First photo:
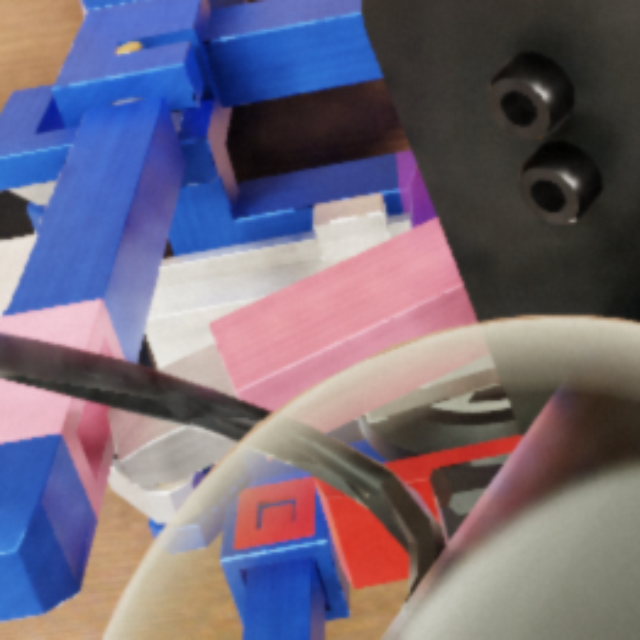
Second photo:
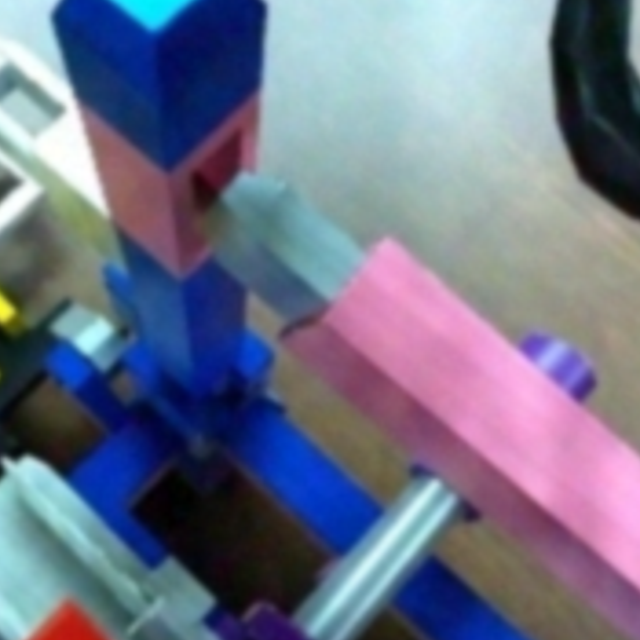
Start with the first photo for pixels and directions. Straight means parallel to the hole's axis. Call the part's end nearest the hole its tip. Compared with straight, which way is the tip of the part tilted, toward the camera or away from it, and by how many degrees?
Toward the camera, 9.8°
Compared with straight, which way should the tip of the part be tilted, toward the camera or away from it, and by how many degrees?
Away from the camera, 9.8°
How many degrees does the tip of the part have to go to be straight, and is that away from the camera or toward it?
9.8°, away from the camera
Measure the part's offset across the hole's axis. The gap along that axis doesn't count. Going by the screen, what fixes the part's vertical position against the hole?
Bring it higher
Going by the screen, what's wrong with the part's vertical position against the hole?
It's low
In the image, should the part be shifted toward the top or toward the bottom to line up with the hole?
Toward the top
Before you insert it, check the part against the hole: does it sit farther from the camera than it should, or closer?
Closer
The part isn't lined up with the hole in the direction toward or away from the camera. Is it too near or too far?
Too near
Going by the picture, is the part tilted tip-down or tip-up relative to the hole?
tip-down
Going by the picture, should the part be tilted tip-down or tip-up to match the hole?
tip-up
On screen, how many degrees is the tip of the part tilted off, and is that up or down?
15.3°, down
